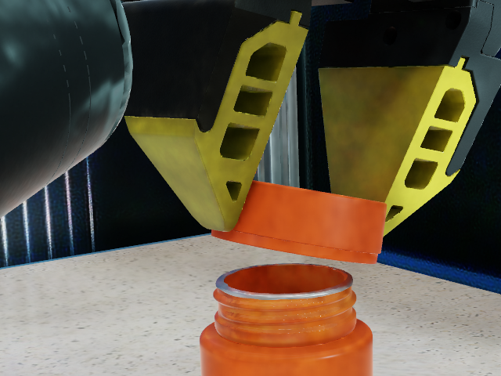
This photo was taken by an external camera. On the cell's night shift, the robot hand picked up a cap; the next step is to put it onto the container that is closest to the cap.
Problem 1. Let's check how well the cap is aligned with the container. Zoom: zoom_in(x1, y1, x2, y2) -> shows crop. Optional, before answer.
zoom_in(100, 60, 410, 370)
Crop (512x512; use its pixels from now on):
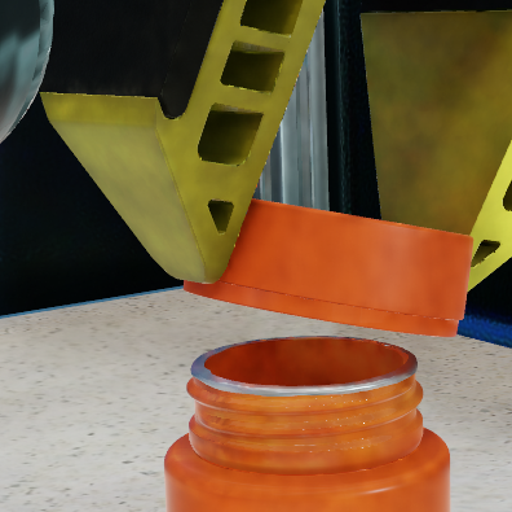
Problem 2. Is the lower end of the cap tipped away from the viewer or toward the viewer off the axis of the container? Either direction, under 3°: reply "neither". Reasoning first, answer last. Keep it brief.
If it were straight, the cap would be seen about 78° from end-on
It's seen about 87° from end-on
Its top leans 87 - 78 = 9° away from the viewer, so its lower end points toward the viewer
So: toward
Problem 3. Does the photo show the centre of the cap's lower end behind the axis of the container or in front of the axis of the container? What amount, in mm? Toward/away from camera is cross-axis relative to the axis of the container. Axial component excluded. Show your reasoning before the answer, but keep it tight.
Lower end at [318, 312], container at [303, 360]
Gap along the axis ≈ 8.9 mm
Pushed straight on, it lands at [320, 360]
Its miss has a component of 0.8 px toward the viewer
Scale that way ≈ 1.32 px/mm
Offset = 0.8 / 1.32 = 0.6 mm
So: in front, 0.6 mm
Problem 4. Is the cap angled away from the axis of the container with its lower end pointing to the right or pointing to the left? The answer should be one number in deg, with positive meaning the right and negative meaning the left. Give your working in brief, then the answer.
Lower end at [318, 312]
10 mm back along its center line: [328, 257]
If it were straight, that would be at [317, 258]
The difference has a component of 10.9 px to the right
At about 5.57 px/mm, that's 10.9 / 5.57 = 2.0 mm
Its top leans asin(2.0 / 10) = 12° that way, so its lower end points to the left
So: -12
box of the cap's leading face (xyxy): [182, 288, 455, 337]
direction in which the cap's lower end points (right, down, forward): [-0.17, 0.99, 0.00]
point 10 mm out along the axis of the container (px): [302, 306]
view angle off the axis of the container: 76°
